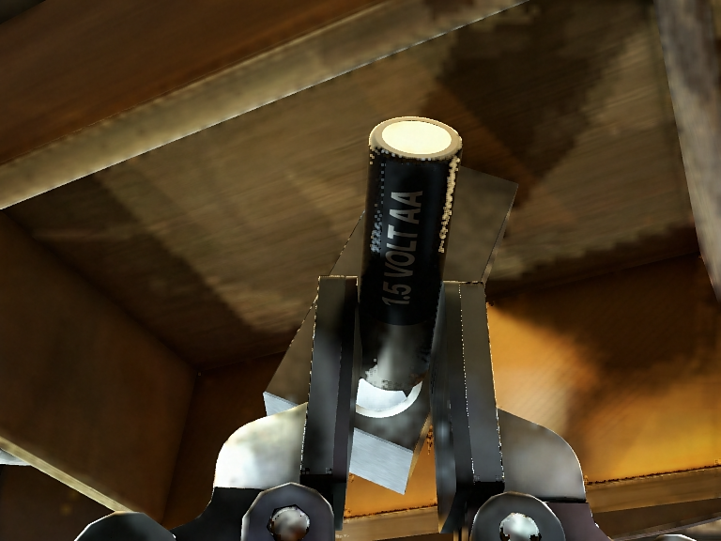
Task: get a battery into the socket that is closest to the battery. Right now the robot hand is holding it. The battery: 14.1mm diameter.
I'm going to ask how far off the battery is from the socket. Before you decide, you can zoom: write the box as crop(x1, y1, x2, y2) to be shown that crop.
crop(190, 170, 510, 490)
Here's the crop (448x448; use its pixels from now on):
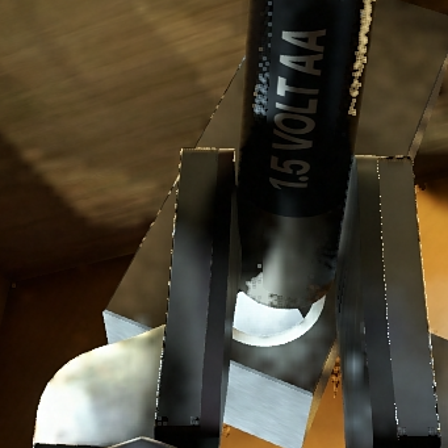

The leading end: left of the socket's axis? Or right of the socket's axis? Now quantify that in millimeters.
right, 3 mm

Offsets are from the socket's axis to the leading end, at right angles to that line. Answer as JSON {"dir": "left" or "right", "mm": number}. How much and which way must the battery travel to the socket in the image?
{"dir": "left", "mm": 3}

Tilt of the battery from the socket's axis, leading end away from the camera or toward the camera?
toward

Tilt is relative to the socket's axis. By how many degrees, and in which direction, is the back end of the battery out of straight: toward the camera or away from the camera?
14.7°, away from the camera
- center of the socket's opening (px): (262, 287)
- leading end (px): (282, 279)
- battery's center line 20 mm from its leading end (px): (294, 169)
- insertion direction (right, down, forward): [-0.03, 0.59, 0.81]
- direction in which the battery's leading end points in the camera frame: [-0.05, 0.78, 0.63]
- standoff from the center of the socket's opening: 4 mm
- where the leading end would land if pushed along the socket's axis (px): (280, 292)
